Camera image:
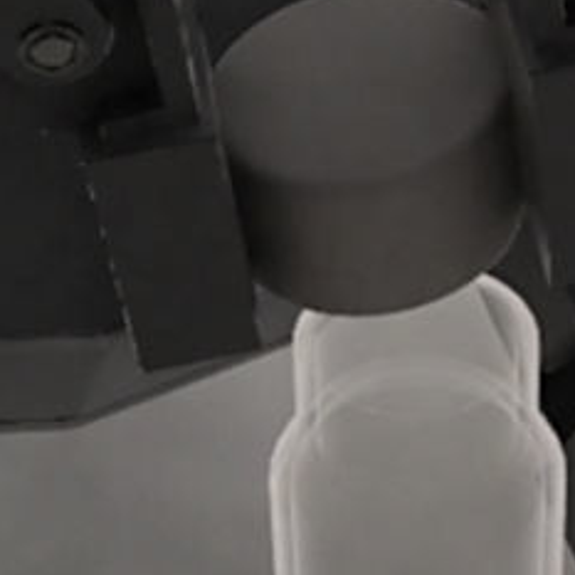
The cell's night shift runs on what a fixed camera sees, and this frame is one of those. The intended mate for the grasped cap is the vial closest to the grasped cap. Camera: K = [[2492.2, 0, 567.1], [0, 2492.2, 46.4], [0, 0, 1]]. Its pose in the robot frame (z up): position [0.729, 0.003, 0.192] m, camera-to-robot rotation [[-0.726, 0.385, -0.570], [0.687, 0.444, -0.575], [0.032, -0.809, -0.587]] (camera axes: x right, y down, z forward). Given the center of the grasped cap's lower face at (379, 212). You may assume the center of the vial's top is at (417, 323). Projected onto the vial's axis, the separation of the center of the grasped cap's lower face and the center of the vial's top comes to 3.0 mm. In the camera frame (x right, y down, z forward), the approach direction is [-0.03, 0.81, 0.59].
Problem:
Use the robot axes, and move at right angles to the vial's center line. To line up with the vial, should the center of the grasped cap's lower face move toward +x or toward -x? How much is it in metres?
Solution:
0.003 m +x

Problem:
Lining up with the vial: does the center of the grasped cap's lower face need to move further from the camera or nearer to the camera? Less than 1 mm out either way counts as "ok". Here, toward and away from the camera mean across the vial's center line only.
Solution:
Nearer

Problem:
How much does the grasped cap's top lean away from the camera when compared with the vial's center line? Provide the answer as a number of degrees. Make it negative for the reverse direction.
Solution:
-4.5

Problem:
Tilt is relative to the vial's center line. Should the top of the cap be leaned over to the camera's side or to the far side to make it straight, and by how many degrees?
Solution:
To the far side, 4.5 degrees.

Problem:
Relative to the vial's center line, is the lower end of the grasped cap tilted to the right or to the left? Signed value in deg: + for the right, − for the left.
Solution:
6.4

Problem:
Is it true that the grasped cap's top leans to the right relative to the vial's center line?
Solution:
No

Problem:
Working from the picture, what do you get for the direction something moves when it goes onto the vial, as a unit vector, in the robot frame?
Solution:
[0.00, 0.00, -1.00]

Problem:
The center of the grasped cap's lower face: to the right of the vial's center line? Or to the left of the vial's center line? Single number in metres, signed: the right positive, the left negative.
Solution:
-0.002

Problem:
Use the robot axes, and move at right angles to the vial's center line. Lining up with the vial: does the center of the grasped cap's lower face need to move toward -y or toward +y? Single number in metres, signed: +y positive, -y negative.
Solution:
0.008

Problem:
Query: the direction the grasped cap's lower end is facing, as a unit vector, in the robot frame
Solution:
[-0.14, 0.01, -0.99]
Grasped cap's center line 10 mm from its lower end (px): (360, 104)
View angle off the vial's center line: 47.7°
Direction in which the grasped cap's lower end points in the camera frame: [0.08, 0.75, 0.65]
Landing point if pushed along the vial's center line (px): (380, 246)
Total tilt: 7.8°
